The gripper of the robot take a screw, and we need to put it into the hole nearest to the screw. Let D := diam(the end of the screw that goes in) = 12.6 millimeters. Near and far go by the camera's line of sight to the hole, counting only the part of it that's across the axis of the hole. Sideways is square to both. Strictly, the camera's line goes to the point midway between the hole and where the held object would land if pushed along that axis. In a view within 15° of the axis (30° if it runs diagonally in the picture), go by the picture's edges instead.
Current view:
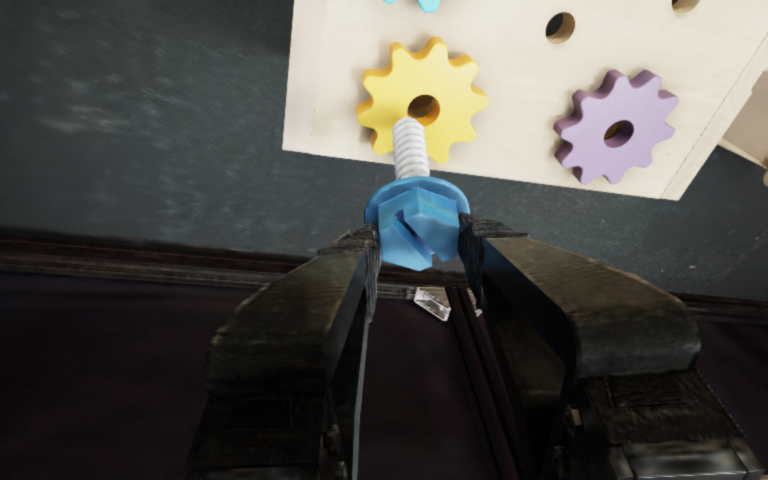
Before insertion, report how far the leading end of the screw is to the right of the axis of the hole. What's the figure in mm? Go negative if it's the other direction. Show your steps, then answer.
Leading end at (406, 128), hole at (423, 111)
Gap along the axis ≈ 9.6 mm
Pushed straight in, it lands at (402, 118)
Its miss has a component of 22.4 px to the left
Scale that way ≈ 2.5 px/mm
Offset = 22.4 / 2.5 = 9.0 mm
Final answer: -9.0
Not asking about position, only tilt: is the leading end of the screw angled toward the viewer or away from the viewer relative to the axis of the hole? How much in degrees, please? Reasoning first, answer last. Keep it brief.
Leading end at (406, 128)
50 mm back along its center line: (415, 223)
If it were straight, that would be at (431, 197)
The difference has a component of 19.5 px away from the viewer
At about 2.58 px/mm, that's 19.5 / 2.58 = 7.6 mm
Its rear end leans asin(7.6 / 50) = 9° that way, so its leading end points toward the viewer
Final answer: 9 deg toward
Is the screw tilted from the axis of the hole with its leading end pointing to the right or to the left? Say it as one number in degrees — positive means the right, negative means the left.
9
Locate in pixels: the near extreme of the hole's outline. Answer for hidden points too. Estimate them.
(417, 96)
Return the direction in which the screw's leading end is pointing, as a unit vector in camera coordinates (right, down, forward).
[-0.03, -0.76, 0.65]
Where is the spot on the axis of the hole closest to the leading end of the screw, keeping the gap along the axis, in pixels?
(428, 120)
